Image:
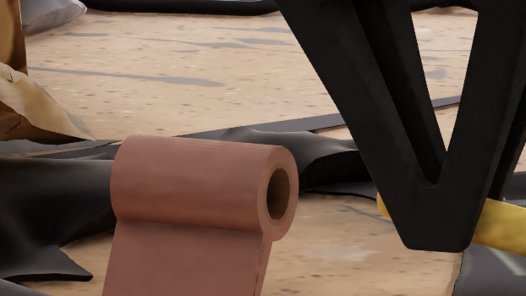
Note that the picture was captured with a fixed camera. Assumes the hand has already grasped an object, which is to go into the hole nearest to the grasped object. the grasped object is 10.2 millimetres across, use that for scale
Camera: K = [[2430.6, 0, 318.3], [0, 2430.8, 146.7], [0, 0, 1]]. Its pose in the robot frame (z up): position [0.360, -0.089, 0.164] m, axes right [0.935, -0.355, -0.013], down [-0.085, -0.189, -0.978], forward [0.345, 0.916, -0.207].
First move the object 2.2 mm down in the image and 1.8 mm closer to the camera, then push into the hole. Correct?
No. Tilt the object's back end 9° up in the image and 2° closer to the camera, pivoting on its leading end. Then make that move, and slide it straight in.
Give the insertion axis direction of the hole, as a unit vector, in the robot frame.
[-0.70, 0.72, 0.00]
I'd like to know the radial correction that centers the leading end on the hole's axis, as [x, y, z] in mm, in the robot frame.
[-1.7, -1.6, -1.7]
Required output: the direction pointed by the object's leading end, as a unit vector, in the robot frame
[-0.69, 0.71, 0.16]
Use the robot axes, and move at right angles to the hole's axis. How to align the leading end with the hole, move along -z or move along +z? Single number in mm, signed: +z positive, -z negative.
-1.7
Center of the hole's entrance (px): (278, 194)
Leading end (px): (381, 193)
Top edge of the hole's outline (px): (280, 167)
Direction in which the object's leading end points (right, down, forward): [-0.90, -0.24, 0.38]
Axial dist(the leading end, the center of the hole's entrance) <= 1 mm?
No
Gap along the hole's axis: 24.6 mm
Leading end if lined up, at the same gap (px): (377, 203)
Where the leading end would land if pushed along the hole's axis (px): (282, 184)
